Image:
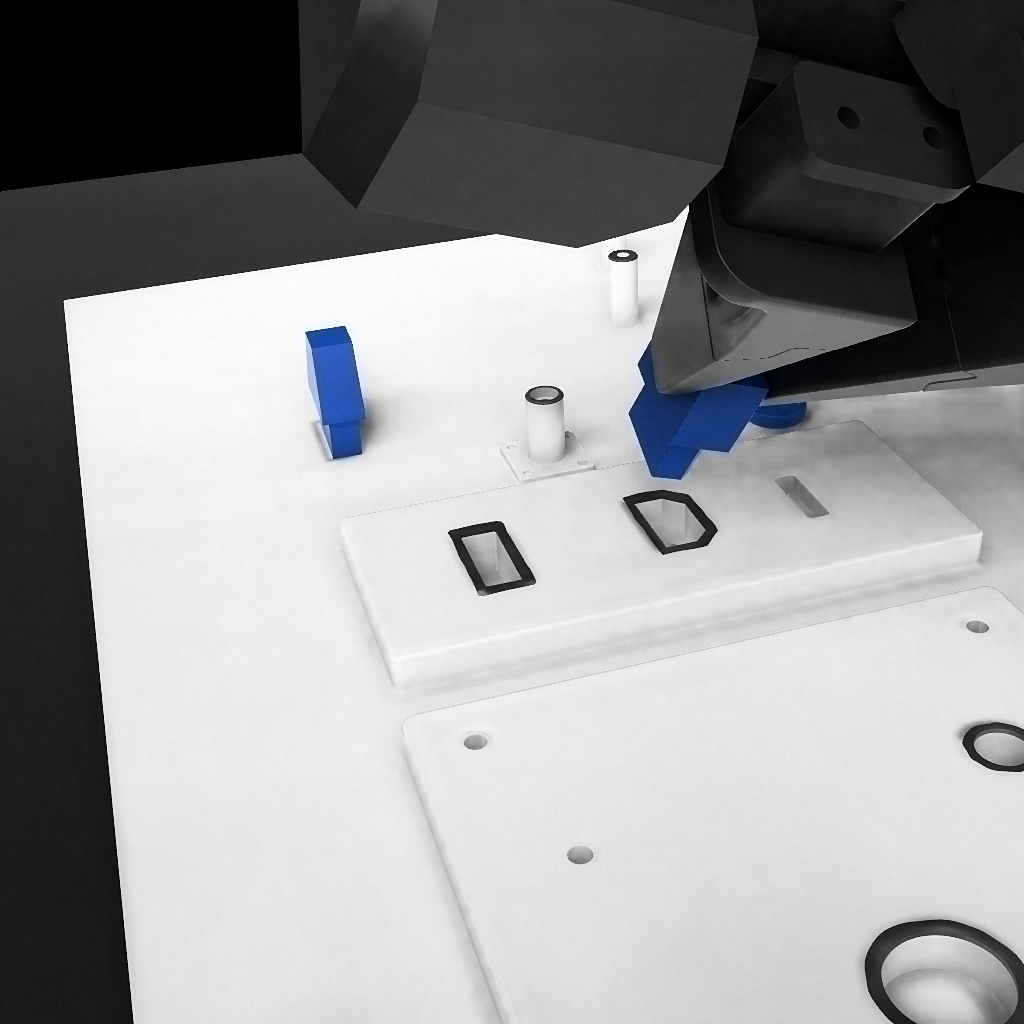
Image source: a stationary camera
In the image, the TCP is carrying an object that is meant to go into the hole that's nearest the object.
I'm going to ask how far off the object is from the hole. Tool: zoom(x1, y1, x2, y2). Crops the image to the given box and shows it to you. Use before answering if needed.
zoom(570, 350, 860, 640)
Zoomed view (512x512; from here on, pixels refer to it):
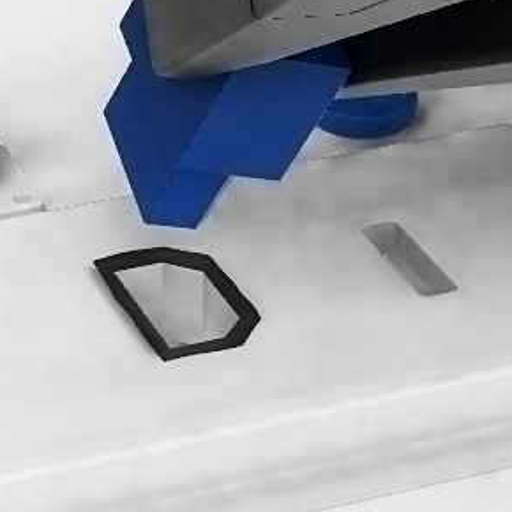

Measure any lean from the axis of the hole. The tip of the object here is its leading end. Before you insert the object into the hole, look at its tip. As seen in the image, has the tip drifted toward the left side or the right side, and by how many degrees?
The left side, 24 degrees

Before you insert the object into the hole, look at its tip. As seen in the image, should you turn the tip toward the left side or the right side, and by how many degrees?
The right side, 24 degrees

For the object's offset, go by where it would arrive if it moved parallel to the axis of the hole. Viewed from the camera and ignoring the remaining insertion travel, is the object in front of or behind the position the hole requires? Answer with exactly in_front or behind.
in_front

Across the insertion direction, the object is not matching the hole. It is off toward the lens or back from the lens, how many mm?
Toward the lens, 8.6 mm.

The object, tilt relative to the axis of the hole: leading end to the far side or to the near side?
far side

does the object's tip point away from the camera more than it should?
yes
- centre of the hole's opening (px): x=180, y=298
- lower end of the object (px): x=157, y=170
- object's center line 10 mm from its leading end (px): x=198, y=102
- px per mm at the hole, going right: 9.0
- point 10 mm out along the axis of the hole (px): x=181, y=220
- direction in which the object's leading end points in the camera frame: [-0.35, 0.66, 0.66]
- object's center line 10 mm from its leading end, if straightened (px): x=157, y=85
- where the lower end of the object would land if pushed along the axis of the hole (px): x=156, y=339
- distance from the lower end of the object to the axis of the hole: 9.0 mm
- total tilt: 27°
